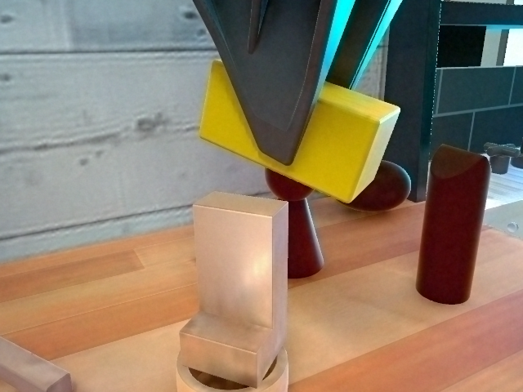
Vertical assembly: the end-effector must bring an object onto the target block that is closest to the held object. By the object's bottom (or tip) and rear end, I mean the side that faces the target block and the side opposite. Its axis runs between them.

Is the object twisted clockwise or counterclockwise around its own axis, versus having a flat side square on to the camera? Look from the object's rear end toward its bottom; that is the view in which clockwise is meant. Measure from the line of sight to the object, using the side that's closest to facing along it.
Clockwise

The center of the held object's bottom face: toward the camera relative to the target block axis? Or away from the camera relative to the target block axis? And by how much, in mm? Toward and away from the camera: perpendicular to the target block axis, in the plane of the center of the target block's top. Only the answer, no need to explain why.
Away, 13.6 mm

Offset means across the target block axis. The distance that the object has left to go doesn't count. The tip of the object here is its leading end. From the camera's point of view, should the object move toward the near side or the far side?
Toward the near side.

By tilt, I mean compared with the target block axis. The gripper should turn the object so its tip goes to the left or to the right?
So the tip goes to the right.

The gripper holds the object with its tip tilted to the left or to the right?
The tip is tilted to the left.

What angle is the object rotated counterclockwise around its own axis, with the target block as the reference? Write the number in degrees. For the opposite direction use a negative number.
-6.2

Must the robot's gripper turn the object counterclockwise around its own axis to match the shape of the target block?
Yes

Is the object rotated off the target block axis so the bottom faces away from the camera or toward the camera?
Away

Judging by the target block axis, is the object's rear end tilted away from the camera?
No

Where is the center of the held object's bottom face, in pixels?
(286, 159)

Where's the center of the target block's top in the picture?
(239, 202)

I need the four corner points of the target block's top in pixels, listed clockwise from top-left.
(190, 204), (212, 190), (288, 200), (272, 216)

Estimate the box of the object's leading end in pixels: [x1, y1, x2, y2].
[196, 124, 373, 205]

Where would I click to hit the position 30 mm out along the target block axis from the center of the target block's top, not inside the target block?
(237, 114)

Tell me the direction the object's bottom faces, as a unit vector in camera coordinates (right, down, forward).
[-0.23, 0.87, 0.44]

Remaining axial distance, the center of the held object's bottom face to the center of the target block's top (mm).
11.5 mm

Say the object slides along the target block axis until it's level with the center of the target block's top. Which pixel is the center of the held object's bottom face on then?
(285, 189)

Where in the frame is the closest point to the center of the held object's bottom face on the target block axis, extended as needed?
(239, 170)
